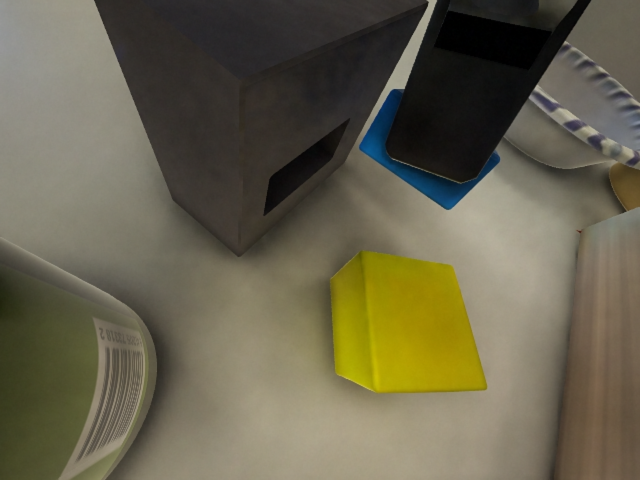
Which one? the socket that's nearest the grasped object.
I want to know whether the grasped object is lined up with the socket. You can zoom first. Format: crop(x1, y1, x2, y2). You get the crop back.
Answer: crop(170, 0, 560, 390)
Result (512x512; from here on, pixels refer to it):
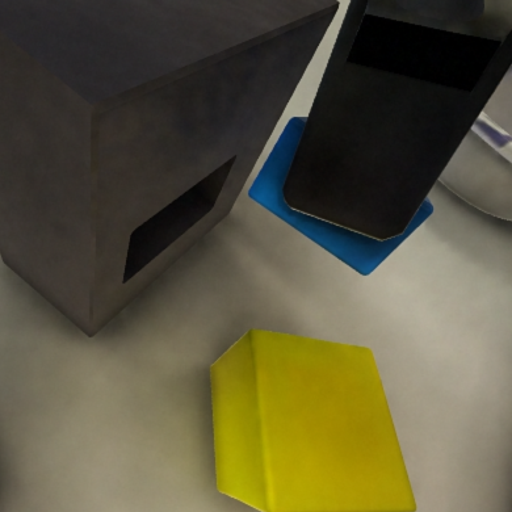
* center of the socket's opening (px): (181, 217)
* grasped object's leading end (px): (286, 150)
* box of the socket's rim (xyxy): [121, 152, 238, 286]
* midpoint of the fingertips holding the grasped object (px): (348, 202)
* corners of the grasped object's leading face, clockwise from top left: (291, 113), (320, 114), (283, 173), (244, 196)
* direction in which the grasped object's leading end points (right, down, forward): [-0.80, -0.60, 0.09]
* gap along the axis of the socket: 9.4 mm
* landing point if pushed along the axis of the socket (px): (255, 126)

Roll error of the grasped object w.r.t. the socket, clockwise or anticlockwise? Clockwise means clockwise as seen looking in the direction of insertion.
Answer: clockwise

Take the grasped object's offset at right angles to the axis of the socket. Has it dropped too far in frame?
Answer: No

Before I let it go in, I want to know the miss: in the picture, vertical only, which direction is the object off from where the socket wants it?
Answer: Up

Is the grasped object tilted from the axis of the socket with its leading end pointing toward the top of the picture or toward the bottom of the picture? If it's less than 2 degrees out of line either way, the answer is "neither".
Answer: down

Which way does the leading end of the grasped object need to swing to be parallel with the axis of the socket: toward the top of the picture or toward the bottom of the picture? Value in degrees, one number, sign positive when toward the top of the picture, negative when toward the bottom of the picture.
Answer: +4
